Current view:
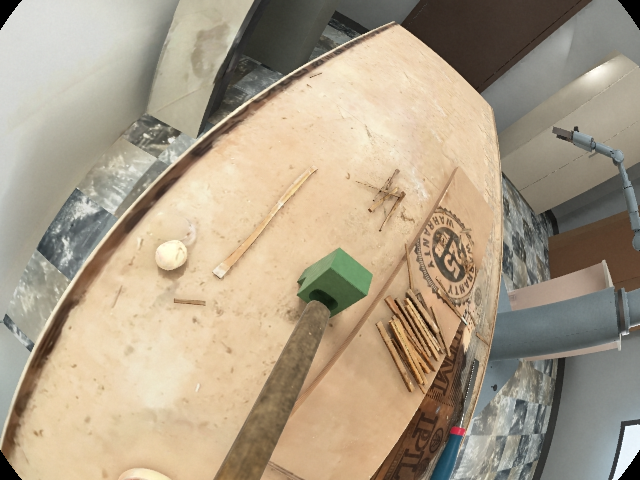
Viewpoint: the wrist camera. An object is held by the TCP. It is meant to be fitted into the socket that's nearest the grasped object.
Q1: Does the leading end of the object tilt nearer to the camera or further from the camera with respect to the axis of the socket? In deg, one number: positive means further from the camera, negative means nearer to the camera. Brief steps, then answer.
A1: Leading end at [319, 307]
50 mm back along its center line: [302, 344]
If it were straight, that would be at [300, 349]
The difference has a component of 4.2 px nearer to the camera
At about 0.52 px/mm, that's 4.2 / 0.52 = 8.1 mm
Its back end leans asin(8.1 / 50) = 9° that way, so its leading end points further from the camera
=> 9

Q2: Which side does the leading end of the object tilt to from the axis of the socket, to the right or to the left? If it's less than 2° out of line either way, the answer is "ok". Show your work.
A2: Leading end at [319, 307]
50 mm back along its center line: [302, 344]
If it were straight, that would be at [300, 349]
The difference has a component of 0.1 px to the right
At about 1.17 px/mm, that's 0.1 / 1.17 = 0.1 mm
Its back end leans asin(0.1 / 50) = 0° that way
=> ok

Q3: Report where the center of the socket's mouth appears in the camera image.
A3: [323, 300]

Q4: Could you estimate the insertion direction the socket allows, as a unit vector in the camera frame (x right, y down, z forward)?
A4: [0.33, -0.56, 0.76]

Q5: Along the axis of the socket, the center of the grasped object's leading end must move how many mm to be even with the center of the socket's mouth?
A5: 10.2 mm

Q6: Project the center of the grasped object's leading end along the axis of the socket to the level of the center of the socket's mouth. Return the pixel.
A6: [322, 300]

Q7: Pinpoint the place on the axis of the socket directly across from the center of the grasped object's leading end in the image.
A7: [319, 307]
